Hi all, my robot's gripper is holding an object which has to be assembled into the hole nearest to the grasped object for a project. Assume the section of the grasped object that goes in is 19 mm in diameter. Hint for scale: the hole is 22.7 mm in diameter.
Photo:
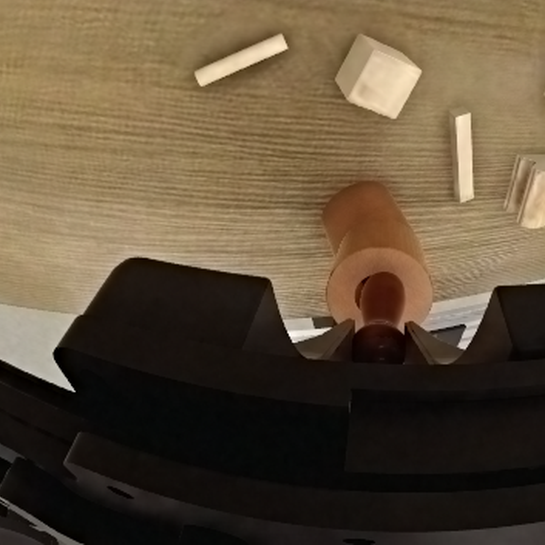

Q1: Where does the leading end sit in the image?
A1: (384, 289)
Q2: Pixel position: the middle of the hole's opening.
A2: (379, 296)
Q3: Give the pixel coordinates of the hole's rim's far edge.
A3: (379, 318)
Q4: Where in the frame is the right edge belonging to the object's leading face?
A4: (404, 289)
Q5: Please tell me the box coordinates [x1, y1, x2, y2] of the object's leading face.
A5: [364, 270, 404, 307]
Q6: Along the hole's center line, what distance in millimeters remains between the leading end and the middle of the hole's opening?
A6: 1 mm
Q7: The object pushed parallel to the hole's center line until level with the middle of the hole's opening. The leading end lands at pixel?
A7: (384, 288)
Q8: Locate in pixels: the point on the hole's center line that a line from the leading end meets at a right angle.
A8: (379, 297)
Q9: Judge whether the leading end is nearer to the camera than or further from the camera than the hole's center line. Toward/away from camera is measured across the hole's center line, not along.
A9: nearer
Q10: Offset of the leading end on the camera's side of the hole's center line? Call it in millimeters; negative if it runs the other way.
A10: 4
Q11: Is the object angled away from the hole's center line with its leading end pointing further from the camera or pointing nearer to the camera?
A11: further
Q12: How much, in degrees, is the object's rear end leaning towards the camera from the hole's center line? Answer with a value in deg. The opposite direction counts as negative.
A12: 3
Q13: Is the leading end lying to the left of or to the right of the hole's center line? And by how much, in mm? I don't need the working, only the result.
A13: right, 2 mm
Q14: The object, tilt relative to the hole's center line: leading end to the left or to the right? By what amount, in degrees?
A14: right, 1 deg
